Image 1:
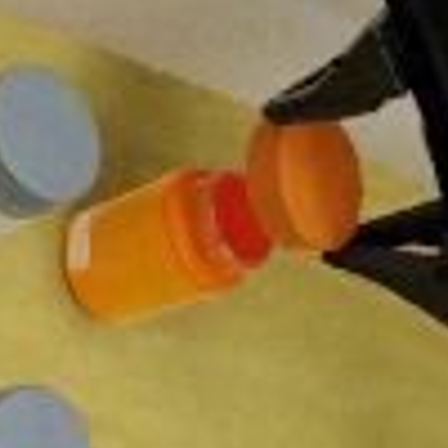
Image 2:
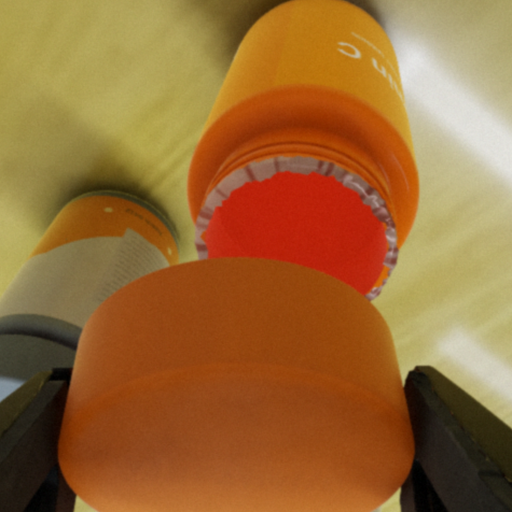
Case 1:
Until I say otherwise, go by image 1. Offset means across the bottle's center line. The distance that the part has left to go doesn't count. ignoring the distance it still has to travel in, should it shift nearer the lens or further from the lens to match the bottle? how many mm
further from the lens, 3.5 mm
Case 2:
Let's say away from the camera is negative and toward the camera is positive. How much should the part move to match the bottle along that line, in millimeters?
-3.5 mm
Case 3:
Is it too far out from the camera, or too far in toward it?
Too far in toward the camera, 3.5 mm.
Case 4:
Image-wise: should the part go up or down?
Down
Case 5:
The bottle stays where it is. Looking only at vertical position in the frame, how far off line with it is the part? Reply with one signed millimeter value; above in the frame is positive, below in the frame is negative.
+6.4 mm
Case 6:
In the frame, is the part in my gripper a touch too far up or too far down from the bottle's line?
up
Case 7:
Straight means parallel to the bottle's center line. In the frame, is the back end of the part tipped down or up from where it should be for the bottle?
down
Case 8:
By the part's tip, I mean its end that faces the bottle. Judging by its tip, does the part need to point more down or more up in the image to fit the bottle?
down
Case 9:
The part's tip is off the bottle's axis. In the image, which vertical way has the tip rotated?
Up
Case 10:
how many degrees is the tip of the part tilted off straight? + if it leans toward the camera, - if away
-5.8°
